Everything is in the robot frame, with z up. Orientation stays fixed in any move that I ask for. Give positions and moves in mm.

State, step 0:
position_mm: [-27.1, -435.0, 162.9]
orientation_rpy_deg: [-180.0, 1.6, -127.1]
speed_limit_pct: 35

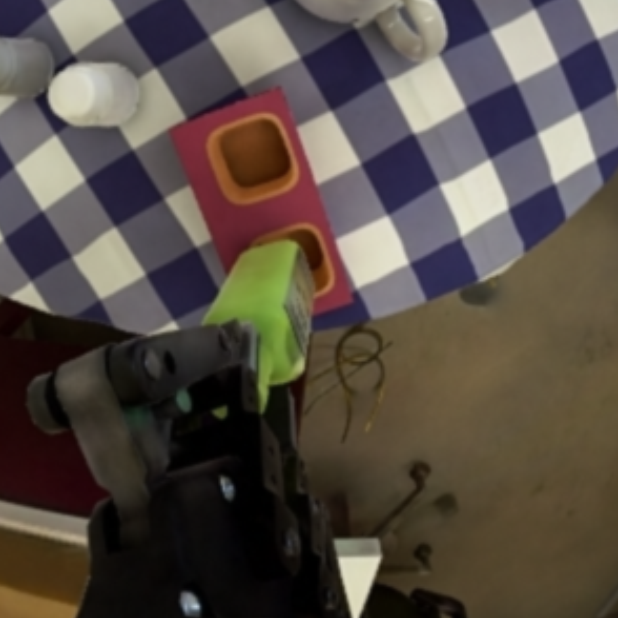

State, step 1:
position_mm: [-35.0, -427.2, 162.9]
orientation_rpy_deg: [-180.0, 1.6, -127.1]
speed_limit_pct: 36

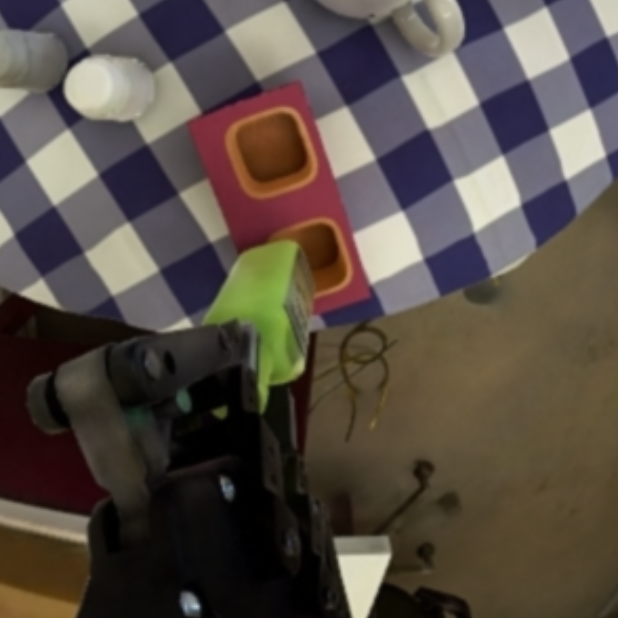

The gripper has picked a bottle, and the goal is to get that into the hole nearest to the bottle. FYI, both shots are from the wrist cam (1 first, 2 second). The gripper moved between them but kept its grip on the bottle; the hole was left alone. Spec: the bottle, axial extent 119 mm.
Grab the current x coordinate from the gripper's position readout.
-35.0 mm
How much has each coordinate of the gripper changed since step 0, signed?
[-7.9, 7.8, 0.0]
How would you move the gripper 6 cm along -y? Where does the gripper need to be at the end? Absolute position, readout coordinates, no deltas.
[-35.0, -487.2, 162.9]
